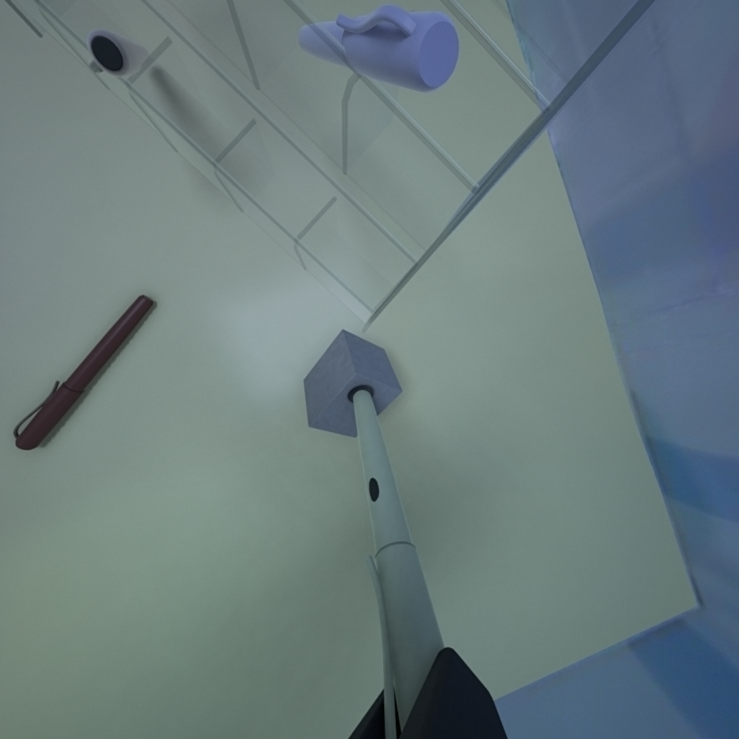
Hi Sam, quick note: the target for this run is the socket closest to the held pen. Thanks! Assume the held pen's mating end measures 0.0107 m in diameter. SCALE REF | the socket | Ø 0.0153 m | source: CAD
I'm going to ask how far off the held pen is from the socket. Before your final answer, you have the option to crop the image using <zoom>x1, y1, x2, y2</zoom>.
<zoom>330, 360, 430, 460</zoom>
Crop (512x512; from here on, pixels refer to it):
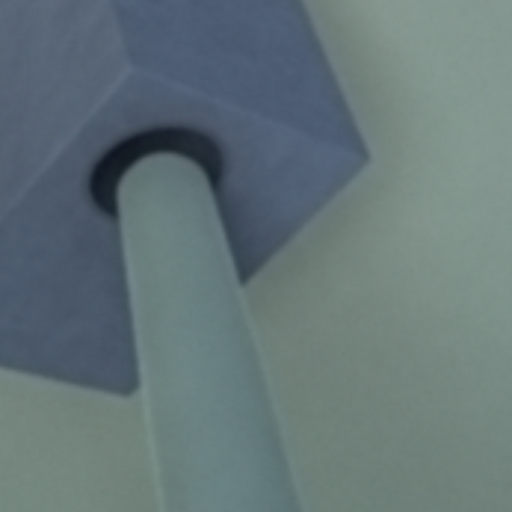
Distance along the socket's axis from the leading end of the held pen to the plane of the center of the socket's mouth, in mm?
2.7 mm
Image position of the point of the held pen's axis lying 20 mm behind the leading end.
[186, 301]
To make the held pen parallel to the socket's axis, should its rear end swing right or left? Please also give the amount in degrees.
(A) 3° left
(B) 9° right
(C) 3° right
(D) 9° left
C
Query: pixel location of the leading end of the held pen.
[160, 181]
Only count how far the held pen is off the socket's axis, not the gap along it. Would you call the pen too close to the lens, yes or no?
Yes
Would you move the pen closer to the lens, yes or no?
No
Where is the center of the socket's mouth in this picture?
[156, 175]
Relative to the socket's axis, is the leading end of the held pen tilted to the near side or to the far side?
far side
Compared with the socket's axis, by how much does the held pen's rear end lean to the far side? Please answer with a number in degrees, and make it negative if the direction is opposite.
-13
